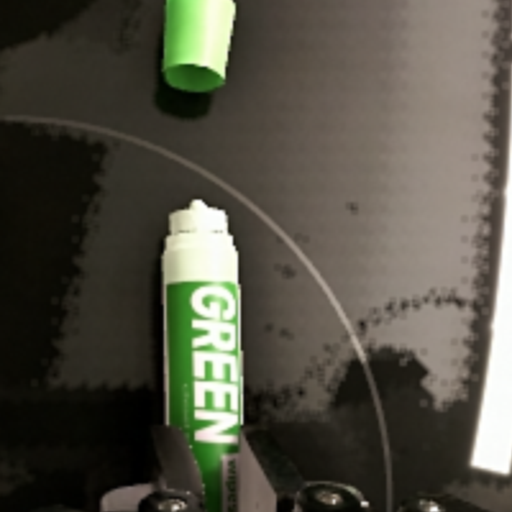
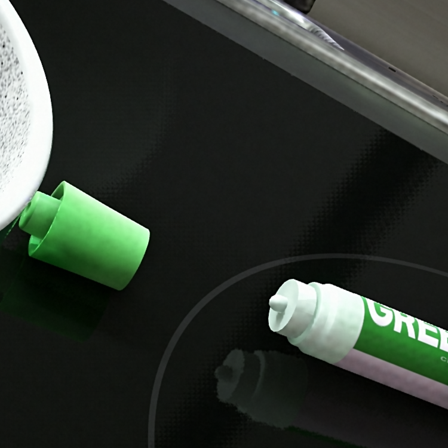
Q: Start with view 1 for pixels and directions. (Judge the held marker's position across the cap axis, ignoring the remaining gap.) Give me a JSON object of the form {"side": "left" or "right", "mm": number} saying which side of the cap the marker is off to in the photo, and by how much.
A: {"side": "right", "mm": 4.4}
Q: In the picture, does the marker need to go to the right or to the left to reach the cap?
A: It needs to go to the left.
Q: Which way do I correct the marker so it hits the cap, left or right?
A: left
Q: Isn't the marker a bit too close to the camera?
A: Yes
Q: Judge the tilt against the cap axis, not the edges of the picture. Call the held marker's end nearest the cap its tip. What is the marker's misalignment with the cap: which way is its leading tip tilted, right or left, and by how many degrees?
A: Left, 9.0 degrees
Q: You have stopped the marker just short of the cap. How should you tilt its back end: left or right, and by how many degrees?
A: Left, 9.0°
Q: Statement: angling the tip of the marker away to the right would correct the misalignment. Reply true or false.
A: true
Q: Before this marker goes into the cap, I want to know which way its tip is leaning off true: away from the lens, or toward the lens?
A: Toward the lens
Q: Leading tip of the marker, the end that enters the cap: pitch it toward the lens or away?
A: Away
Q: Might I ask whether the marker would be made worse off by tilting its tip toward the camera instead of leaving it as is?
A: Yes
